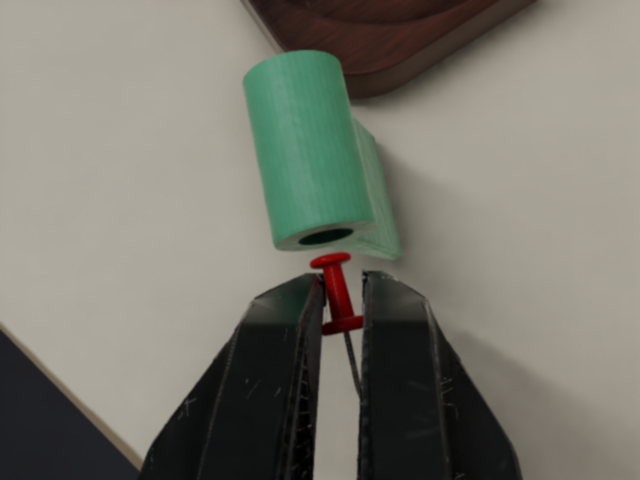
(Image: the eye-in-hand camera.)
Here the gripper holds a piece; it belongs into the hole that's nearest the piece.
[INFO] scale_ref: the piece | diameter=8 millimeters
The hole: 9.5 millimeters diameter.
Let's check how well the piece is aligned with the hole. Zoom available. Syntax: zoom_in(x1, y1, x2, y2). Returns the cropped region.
zoom_in(210, 190, 460, 440)
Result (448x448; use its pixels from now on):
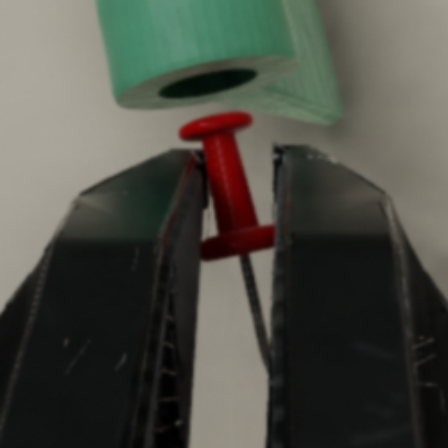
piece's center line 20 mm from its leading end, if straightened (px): (260, 336)
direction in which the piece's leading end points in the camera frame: [-0.21, -0.97, 0.15]
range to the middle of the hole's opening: 10.3 cm
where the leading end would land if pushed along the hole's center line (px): (205, 79)
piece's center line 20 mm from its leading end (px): (261, 334)
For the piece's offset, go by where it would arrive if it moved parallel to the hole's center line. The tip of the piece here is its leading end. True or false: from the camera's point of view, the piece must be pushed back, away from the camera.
True
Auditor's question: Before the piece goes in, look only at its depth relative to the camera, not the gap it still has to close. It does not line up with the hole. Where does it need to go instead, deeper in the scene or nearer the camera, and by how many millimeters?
Deeper in the scene, 2.3 mm
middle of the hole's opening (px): (207, 84)
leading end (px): (213, 115)
